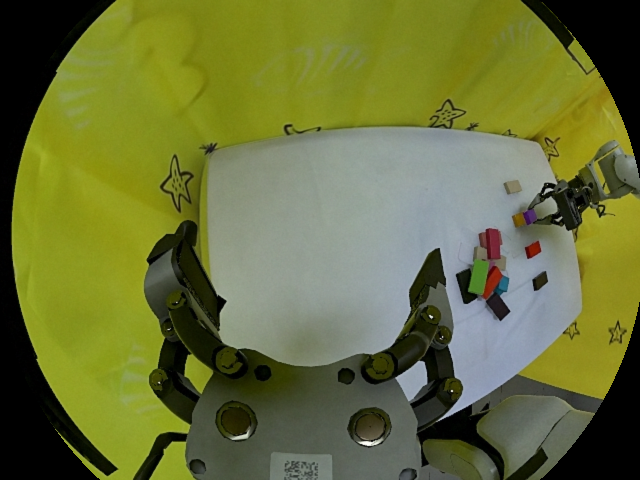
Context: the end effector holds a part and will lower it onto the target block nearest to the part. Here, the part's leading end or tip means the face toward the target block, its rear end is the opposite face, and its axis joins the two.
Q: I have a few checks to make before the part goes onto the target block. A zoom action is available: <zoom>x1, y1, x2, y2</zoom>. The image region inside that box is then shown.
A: <zoom>470, 180, 570, 280</zoom>
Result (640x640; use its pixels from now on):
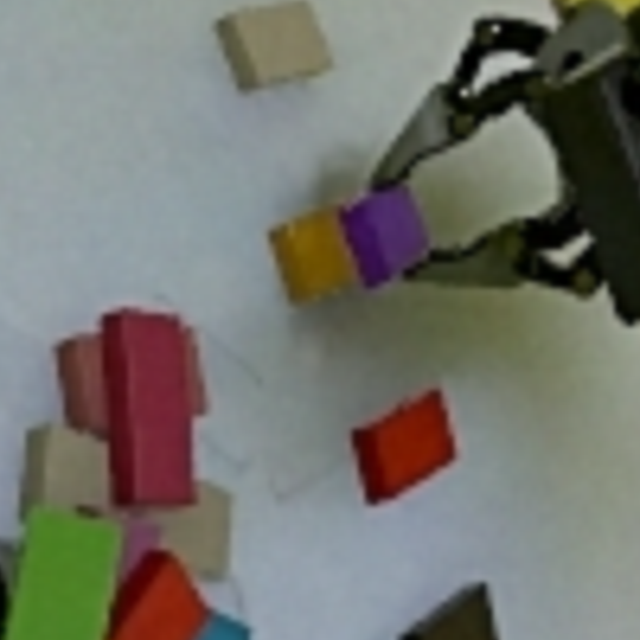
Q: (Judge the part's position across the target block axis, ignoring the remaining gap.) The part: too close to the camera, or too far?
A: Too close
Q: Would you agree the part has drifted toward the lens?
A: Yes
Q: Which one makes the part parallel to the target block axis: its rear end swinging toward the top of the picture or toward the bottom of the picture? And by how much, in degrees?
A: Down, 2°
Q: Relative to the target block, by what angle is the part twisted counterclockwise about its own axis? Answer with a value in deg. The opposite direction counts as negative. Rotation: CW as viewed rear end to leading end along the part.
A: 4
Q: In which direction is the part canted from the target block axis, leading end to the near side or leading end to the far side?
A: Near side
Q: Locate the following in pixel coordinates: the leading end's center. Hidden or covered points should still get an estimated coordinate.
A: (372, 236)
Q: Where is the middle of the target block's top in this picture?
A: (357, 237)
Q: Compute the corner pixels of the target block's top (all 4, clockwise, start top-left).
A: (287, 221), (396, 180), (420, 251), (313, 300)
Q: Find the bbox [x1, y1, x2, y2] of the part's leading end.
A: [334, 185, 407, 292]
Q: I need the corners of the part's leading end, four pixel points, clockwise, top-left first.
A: (334, 213), (378, 185), (407, 258), (365, 292)
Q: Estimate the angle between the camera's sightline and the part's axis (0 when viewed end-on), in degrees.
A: 70°
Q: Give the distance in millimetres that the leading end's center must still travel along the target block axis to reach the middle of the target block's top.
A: Unclear at this size: roughly 0 to 32 mm. A closer look would help.
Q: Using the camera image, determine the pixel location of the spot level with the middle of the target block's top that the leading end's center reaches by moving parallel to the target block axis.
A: (336, 251)
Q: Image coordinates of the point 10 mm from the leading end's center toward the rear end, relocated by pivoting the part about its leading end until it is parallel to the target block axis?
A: (391, 228)
